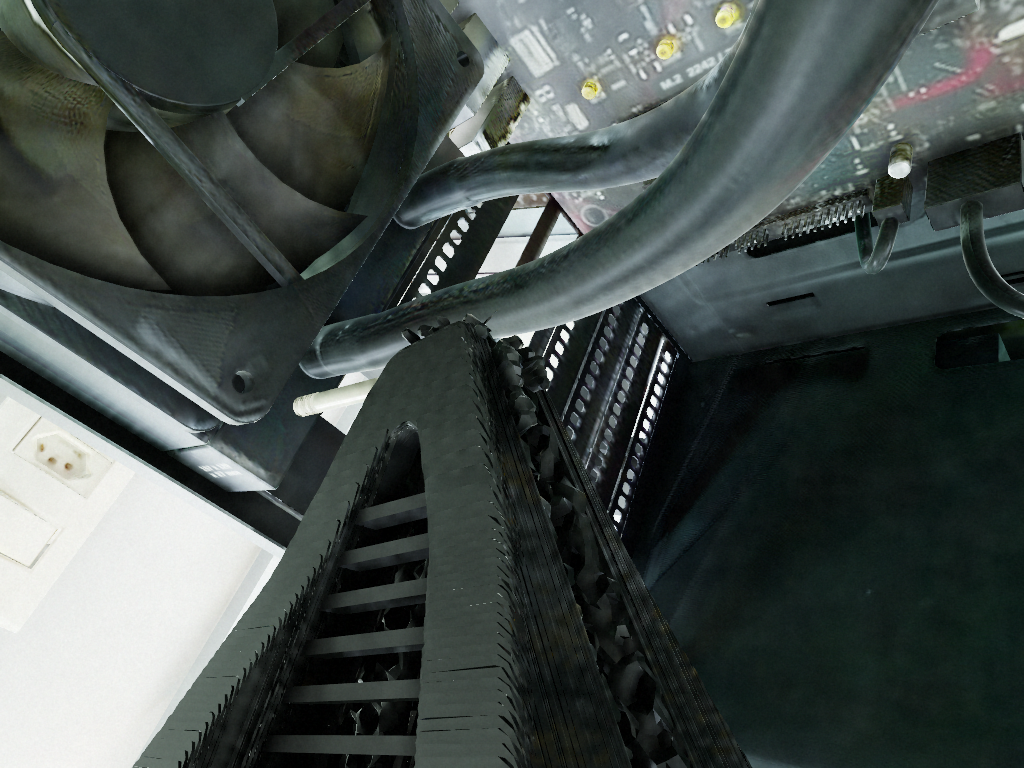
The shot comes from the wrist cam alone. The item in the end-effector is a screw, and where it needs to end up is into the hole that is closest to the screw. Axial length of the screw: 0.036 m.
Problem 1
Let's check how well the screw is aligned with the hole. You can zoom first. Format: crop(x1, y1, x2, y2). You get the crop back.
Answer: crop(190, 280, 410, 500)
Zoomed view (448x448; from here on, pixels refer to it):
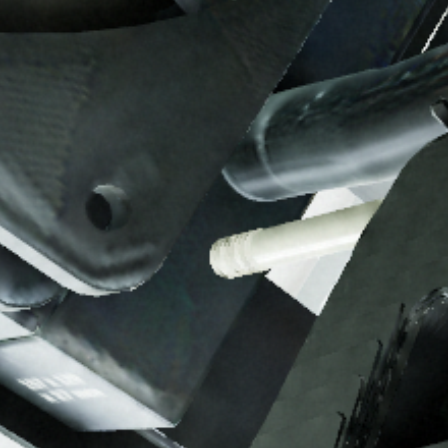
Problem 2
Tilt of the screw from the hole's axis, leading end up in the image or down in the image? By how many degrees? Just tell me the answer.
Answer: 0°
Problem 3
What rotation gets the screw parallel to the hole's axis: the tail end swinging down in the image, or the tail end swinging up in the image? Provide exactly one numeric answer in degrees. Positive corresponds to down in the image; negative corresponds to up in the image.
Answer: 0
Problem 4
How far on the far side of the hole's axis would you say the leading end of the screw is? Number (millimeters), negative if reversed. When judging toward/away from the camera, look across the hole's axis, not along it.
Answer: 1.7
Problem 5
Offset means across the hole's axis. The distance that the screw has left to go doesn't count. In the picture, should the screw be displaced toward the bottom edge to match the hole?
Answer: No
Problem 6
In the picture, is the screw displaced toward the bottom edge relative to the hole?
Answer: Yes
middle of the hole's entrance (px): (108, 208)
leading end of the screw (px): (225, 258)
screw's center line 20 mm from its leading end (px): (358, 225)
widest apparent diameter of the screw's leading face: 41 px
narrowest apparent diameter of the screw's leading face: 36 px
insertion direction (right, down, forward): [-0.70, 0.14, 0.70]
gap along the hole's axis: 14.4 mm
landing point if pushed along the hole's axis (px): (148, 276)
